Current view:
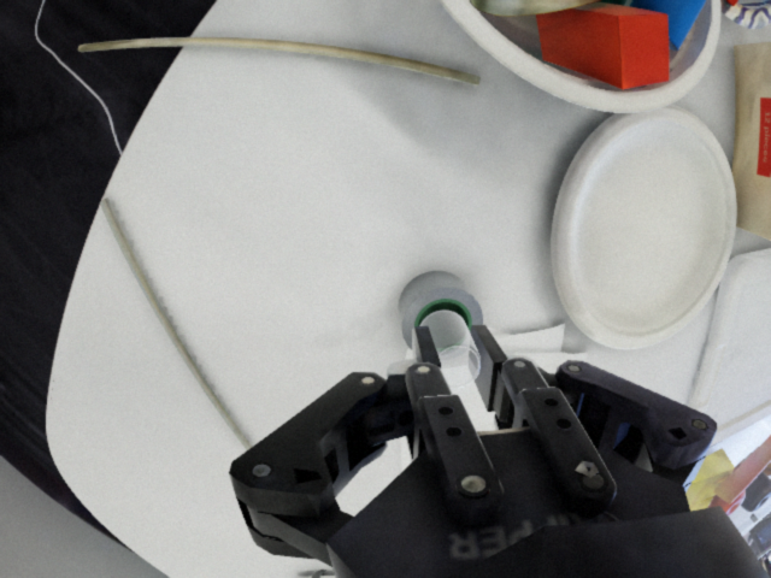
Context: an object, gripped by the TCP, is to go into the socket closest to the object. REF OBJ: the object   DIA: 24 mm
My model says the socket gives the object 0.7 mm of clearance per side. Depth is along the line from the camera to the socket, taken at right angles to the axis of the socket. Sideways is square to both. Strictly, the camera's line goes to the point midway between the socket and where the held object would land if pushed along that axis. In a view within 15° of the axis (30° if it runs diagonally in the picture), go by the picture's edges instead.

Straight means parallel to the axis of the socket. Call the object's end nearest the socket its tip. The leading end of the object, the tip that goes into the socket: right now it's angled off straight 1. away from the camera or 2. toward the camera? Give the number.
1

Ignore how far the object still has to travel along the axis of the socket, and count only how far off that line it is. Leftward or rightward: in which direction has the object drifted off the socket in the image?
Leftward
